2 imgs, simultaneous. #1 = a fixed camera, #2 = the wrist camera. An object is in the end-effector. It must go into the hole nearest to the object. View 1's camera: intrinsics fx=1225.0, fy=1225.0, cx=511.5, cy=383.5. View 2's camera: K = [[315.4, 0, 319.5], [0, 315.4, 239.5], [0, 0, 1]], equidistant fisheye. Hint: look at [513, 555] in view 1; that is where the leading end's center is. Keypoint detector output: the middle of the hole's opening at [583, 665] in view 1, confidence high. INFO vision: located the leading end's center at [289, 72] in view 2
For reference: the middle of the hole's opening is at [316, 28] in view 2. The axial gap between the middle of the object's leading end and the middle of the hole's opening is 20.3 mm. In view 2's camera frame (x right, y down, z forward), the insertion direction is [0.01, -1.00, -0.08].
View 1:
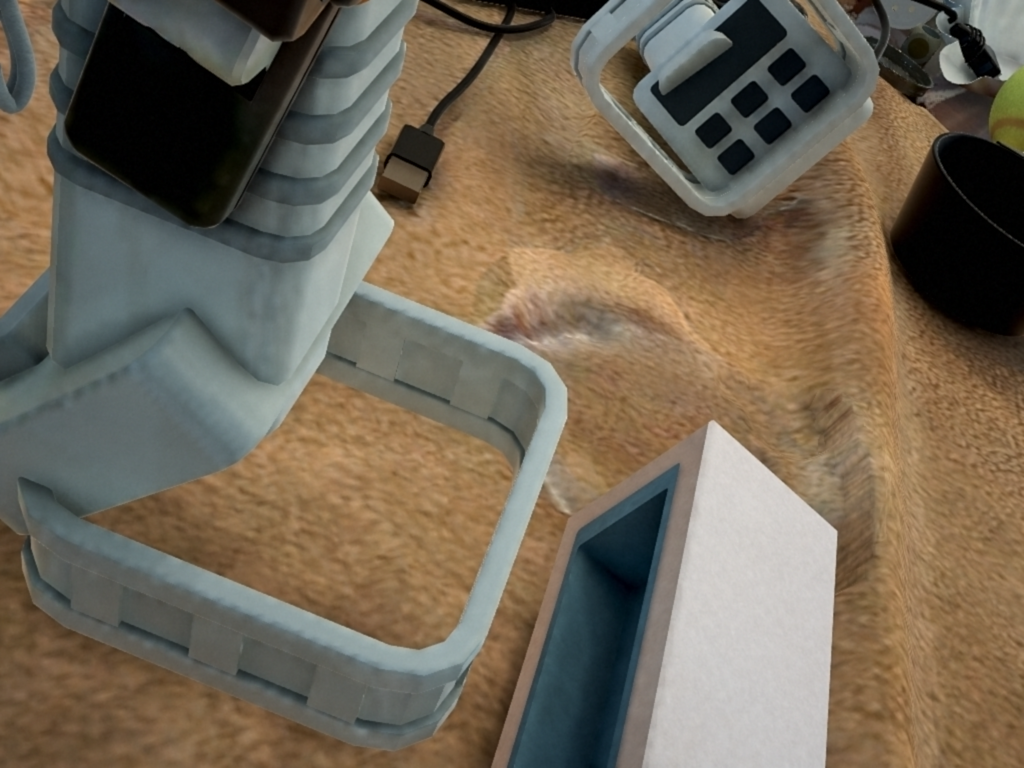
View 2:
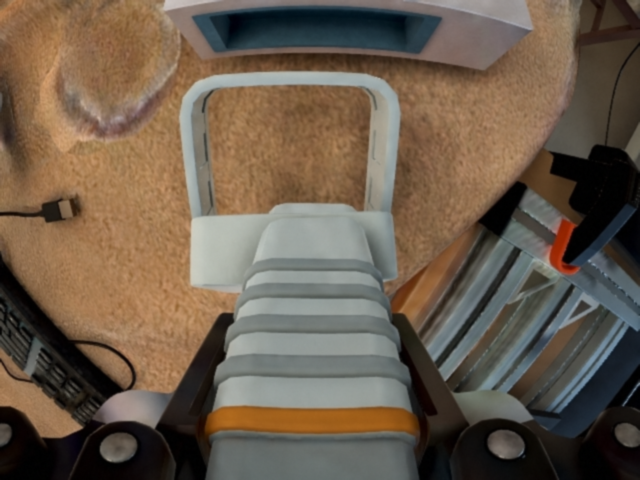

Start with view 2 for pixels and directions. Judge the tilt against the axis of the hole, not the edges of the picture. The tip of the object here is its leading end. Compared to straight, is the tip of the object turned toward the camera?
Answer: Yes

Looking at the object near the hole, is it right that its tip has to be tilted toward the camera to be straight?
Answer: No

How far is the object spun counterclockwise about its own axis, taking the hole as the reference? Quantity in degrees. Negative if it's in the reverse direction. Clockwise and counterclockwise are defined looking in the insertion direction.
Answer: -6

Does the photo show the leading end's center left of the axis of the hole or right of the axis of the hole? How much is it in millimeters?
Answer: 9.3 mm left
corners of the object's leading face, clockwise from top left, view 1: [576, 393], [478, 660], [442, 738], [539, 477]
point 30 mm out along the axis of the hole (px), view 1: [453, 561]
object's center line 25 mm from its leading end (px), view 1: [380, 501]
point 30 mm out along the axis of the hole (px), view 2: [315, 97]
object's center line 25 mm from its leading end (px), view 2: [289, 138]
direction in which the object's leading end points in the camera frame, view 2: [0.02, -0.88, -0.48]
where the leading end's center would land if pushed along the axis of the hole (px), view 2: [292, 27]
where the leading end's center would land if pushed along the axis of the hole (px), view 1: [597, 623]

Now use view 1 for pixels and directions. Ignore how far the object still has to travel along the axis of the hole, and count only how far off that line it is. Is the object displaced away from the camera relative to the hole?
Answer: Yes
